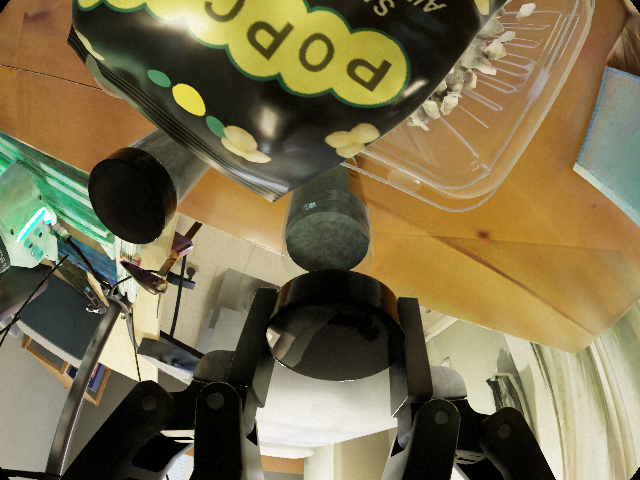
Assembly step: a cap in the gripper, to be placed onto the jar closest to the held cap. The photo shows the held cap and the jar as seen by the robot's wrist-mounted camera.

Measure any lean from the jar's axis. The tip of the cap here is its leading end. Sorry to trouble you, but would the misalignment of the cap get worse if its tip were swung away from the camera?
Yes
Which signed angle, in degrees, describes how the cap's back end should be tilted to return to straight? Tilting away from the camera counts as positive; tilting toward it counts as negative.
+6°
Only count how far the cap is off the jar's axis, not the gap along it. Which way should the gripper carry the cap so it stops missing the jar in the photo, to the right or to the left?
It should carry it to the left.
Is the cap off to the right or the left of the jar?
It's off to the right.
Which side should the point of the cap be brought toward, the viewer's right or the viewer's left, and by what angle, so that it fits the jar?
The viewer's left, 4°
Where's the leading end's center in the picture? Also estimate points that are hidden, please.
(335,318)
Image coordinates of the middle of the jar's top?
(327,246)
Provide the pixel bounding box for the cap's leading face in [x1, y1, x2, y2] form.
[271, 268, 401, 354]
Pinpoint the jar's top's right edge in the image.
(368,245)
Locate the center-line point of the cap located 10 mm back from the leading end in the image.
(334,342)
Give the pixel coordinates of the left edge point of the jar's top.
(286,247)
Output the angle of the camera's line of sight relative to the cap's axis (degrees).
49 degrees
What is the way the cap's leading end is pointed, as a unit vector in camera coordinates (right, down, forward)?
[0.09, -0.54, 0.84]
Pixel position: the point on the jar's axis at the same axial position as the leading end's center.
(327,318)
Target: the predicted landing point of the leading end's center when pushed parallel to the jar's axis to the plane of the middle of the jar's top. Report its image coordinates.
(333,246)
